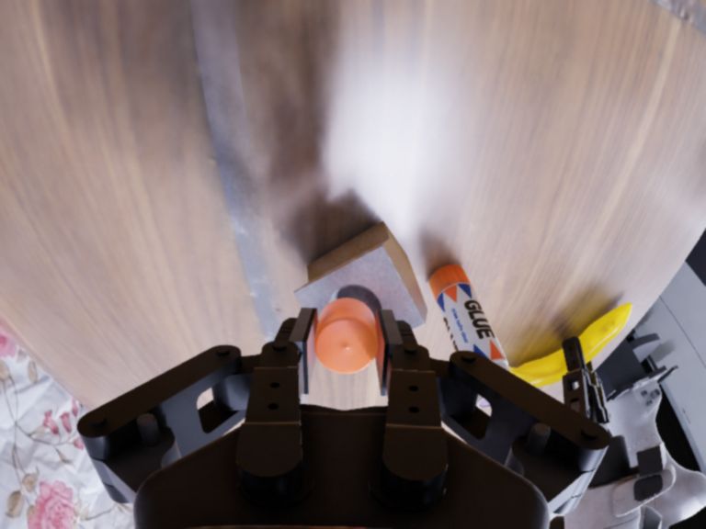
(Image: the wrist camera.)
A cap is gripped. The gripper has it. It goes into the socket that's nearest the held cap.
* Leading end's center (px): (346, 325)
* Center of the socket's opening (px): (354, 311)
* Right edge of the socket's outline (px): (382, 313)
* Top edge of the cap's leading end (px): (346, 297)
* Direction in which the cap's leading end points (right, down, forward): [0.00, -0.20, 0.98]
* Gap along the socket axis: 14.5 mm
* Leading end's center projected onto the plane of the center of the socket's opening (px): (354, 314)
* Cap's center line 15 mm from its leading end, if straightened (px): (337, 337)
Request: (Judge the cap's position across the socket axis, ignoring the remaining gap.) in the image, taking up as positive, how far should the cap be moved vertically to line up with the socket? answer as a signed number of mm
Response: +2.1 mm
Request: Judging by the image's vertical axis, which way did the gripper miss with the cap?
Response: Down
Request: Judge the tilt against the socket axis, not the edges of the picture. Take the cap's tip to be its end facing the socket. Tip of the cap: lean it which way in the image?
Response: Right
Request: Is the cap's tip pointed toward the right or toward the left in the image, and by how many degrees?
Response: Toward the left, 15°
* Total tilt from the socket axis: 15°
